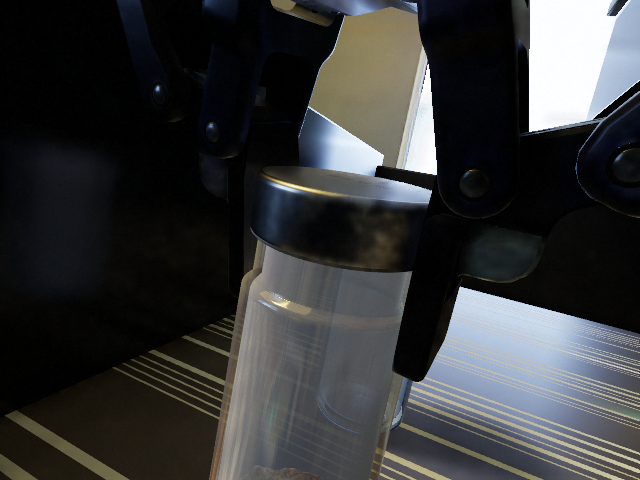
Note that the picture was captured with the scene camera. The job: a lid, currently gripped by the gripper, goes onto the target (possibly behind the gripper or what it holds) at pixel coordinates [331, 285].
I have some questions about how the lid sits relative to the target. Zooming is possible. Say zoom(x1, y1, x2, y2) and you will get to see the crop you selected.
zoom(170, 100, 490, 420)
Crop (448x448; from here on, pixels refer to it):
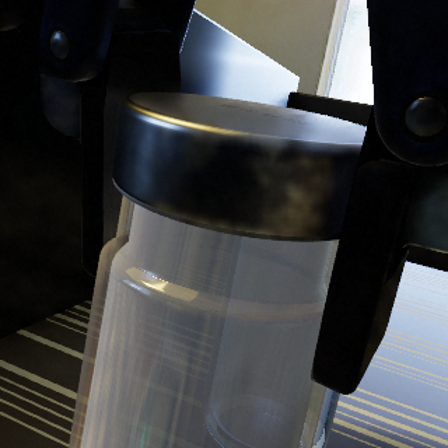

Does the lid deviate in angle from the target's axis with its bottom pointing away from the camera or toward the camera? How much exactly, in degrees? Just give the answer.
away, 8°

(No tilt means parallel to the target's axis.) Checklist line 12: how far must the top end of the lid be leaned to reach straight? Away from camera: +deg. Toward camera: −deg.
8°

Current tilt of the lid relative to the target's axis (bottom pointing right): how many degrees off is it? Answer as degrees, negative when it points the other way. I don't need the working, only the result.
2

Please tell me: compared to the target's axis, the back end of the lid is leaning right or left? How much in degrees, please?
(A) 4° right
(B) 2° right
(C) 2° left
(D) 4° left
C

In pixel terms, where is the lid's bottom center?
(241, 192)

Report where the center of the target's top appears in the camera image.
(225, 259)

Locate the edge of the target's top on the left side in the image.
(110, 234)

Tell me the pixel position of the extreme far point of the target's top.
(231, 233)

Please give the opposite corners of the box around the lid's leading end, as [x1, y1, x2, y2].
[112, 159, 372, 242]

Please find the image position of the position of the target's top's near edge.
(217, 298)

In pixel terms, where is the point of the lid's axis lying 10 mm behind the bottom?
(251, 135)

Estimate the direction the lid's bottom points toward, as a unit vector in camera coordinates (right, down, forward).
[-0.15, 0.95, 0.28]

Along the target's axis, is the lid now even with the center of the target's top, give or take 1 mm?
no

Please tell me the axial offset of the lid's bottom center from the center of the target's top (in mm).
12 mm

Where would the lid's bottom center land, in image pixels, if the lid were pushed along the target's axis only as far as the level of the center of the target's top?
(228, 259)
